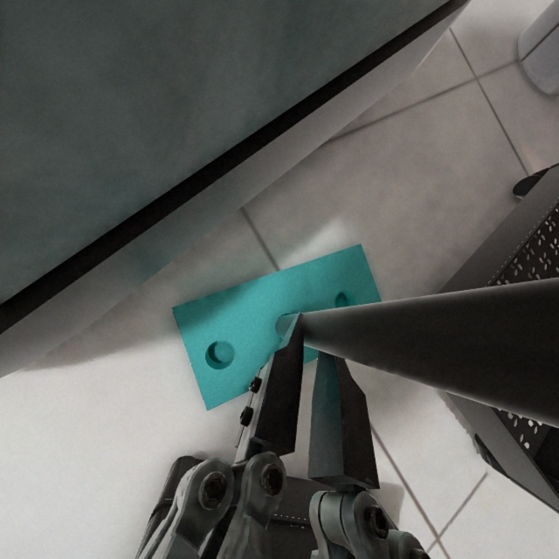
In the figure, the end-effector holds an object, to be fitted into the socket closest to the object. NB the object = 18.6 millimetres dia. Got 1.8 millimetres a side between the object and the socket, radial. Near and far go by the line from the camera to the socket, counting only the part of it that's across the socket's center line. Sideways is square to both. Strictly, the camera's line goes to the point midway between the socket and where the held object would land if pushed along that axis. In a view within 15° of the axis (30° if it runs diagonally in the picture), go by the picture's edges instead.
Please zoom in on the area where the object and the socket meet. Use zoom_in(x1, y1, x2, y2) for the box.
zoom_in(230, 290, 330, 390)
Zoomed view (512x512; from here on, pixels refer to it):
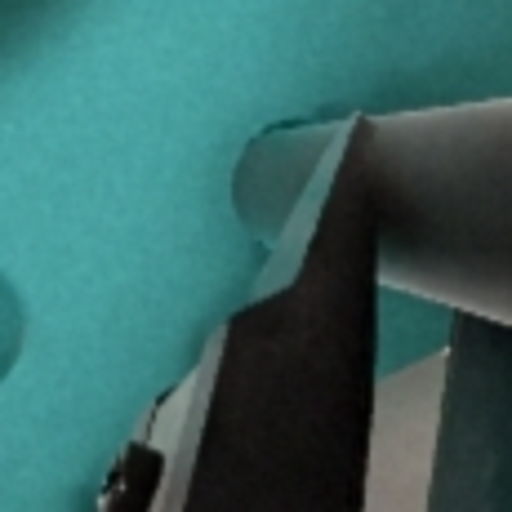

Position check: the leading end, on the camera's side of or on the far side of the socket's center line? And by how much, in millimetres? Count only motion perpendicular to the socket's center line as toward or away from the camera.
Camera's side, 3 mm

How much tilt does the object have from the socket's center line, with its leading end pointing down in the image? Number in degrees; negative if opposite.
+7

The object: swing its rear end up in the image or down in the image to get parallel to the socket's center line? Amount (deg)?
Down, 7 degrees

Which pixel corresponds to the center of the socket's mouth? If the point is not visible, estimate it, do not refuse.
(297, 185)

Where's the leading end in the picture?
(287, 188)

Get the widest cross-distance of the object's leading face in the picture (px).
120 px

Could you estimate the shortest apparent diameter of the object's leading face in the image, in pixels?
112 px

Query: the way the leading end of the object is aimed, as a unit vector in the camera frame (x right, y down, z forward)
[-0.23, 0.22, 0.95]

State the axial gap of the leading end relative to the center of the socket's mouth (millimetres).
5 mm

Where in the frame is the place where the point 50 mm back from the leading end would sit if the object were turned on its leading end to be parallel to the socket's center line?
(399, 259)

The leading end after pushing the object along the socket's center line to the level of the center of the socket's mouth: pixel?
(279, 183)
